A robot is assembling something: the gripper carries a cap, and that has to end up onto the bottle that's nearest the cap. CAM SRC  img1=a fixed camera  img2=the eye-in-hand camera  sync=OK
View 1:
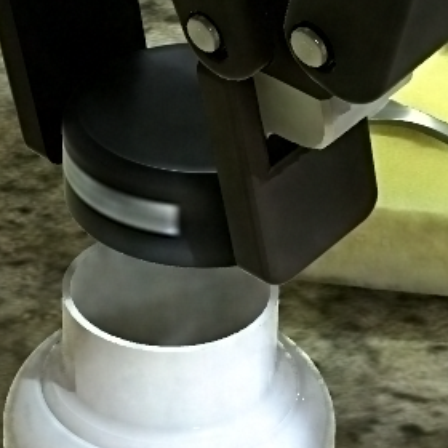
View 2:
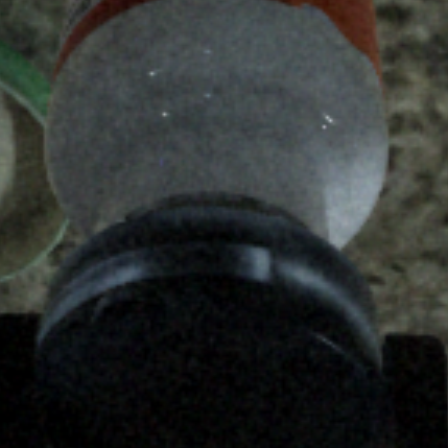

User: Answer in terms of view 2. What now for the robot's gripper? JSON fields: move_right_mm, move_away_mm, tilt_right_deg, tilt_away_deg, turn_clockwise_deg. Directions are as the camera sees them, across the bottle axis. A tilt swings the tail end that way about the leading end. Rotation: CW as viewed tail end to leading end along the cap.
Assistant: {"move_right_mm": 0.0, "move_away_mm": 6.6, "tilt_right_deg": 0, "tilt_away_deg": -1, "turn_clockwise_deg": 0}
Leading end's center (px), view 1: x=204, y=190
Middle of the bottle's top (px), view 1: x=170, y=286
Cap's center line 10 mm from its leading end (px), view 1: x=204, y=131
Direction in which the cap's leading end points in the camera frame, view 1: [0.02, 0.84, 0.54]
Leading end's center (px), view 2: x=210, y=325
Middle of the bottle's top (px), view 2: x=211, y=280
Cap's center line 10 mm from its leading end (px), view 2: x=207, y=391
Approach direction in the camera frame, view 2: [0.02, -0.76, 0.65]
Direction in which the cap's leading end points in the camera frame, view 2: [0.02, -0.77, 0.64]
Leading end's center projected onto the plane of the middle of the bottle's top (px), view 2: x=213, y=245
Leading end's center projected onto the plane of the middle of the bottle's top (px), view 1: x=202, y=268

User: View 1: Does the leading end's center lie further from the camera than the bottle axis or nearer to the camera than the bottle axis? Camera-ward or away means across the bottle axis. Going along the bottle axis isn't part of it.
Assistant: Further
